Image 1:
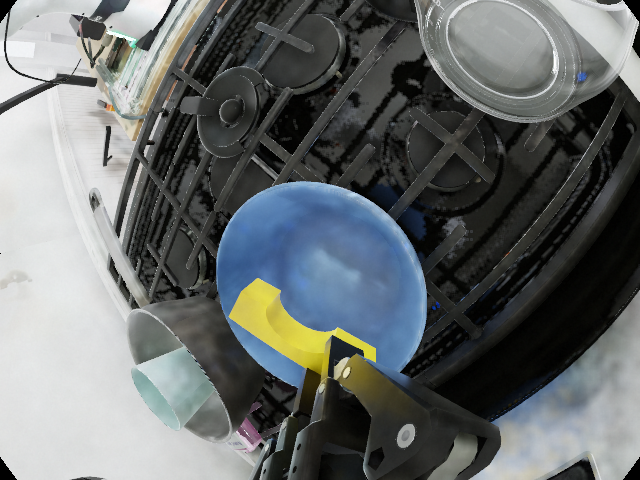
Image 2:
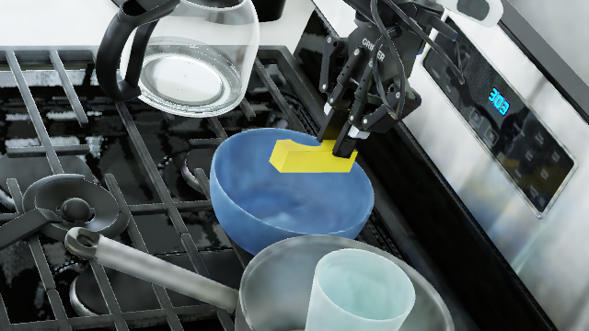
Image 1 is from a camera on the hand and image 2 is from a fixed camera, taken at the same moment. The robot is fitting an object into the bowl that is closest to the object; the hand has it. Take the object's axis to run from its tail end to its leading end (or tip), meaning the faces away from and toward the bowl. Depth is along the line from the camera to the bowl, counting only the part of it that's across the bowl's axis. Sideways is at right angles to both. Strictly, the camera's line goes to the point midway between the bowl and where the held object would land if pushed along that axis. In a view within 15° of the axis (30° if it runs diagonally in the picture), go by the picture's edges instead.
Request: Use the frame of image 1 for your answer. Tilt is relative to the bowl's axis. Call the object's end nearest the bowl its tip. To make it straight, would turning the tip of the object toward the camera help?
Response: Yes

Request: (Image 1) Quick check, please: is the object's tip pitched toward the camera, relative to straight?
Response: No

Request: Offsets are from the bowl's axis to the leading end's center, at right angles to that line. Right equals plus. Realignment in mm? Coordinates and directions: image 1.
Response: -13.4 mm

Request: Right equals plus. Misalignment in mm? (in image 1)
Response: 13.4 mm

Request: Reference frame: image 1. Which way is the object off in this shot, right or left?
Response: It's off to the right.

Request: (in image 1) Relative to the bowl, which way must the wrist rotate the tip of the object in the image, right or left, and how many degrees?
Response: Right, 9 degrees

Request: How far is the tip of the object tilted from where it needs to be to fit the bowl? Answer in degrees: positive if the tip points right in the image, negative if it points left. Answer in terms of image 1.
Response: -9°

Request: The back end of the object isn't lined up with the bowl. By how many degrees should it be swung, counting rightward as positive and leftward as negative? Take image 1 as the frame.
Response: -9°
